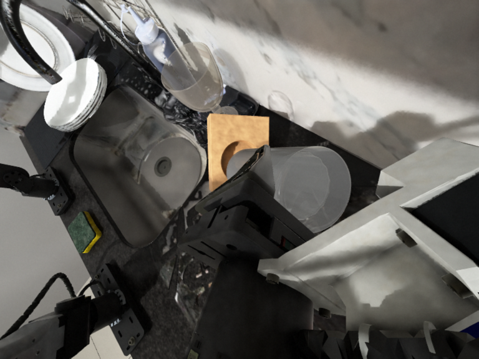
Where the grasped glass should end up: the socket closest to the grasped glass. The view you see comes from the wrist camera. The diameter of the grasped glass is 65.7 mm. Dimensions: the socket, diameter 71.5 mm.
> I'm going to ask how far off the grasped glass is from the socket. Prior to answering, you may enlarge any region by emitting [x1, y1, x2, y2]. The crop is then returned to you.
[200, 100, 360, 260]
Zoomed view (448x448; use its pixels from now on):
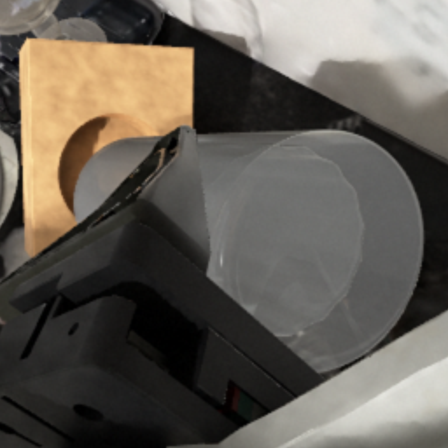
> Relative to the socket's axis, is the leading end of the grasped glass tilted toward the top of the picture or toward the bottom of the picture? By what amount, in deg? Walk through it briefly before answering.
Leading end at [135, 201]
50 mm back along its center line: [175, 212]
If it were straight, that would be at [175, 210]
The difference has a component of 2.5 px toward the bottom of the picture
At about 2.38 px/mm, that's 2.5 / 2.38 = 1.1 mm
Its tail end leans asin(1.1 / 50) = 1° that way, so its leading end points toward the top of the picture
Final answer: Up, 1°
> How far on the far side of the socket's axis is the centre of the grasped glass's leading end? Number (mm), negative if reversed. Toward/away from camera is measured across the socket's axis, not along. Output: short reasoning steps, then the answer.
Leading end at [135, 201], socket at [117, 174]
Gap along the axis ≈ 43.6 mm
Pushed straight in, it lands at [111, 196]
Its miss has a component of 2.8 px nearer to the camera
Scale that way ≈ 1.6 px/mm
Offset = 2.8 / 1.6 = 1.7 mm
Final answer: -1.7
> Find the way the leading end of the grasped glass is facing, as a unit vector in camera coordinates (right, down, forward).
[-0.28, -0.14, 0.95]
